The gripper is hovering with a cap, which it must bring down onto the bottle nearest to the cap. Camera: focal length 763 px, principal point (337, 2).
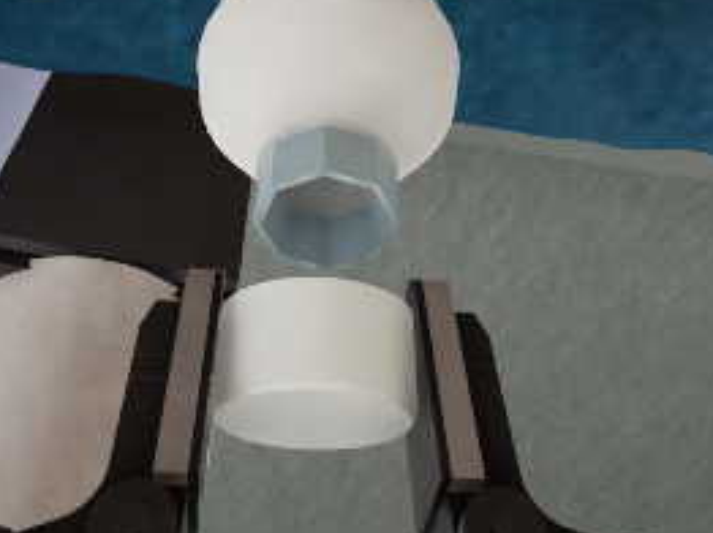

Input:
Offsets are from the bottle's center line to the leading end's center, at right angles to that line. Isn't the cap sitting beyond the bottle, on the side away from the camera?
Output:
Yes
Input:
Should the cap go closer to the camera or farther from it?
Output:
Closer
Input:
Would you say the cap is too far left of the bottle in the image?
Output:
Yes
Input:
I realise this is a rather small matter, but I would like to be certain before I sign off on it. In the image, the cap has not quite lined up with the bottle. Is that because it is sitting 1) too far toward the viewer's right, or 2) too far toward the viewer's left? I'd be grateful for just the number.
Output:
2
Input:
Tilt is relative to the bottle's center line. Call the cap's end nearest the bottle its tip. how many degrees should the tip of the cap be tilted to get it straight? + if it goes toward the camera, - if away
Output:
-14°
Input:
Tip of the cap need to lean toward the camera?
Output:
No
